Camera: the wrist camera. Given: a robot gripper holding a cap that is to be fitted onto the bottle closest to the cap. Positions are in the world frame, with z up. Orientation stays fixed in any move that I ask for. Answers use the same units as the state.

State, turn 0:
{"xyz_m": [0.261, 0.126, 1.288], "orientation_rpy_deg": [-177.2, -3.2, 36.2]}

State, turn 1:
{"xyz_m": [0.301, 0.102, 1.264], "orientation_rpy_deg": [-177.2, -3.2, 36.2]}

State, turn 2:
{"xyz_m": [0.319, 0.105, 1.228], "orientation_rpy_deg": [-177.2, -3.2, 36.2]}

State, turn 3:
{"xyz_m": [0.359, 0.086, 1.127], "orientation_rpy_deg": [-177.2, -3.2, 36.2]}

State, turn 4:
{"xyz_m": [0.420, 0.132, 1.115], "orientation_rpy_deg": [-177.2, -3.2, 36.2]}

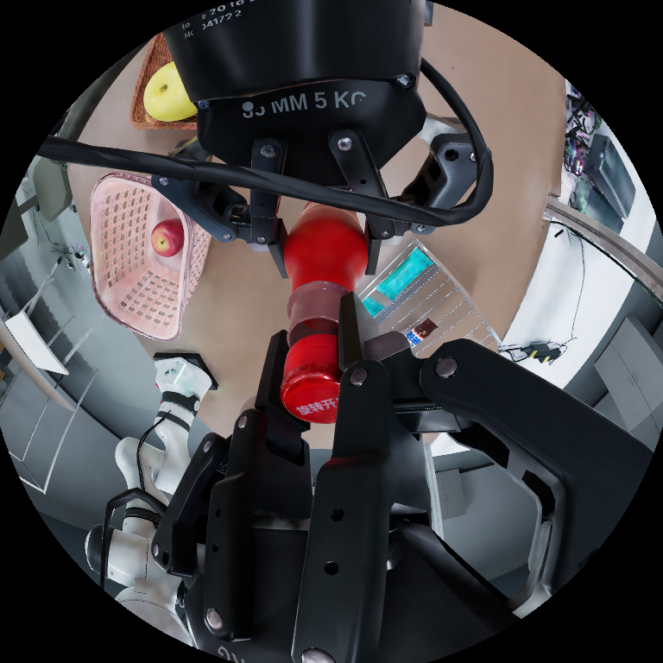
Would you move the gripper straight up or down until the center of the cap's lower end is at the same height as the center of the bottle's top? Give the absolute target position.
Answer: [0.420, 0.132, 1.112]
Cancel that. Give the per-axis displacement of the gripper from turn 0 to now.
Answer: [0.159, 0.006, -0.173]
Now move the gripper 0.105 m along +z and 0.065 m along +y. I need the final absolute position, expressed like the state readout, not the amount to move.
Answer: [0.420, 0.197, 1.220]
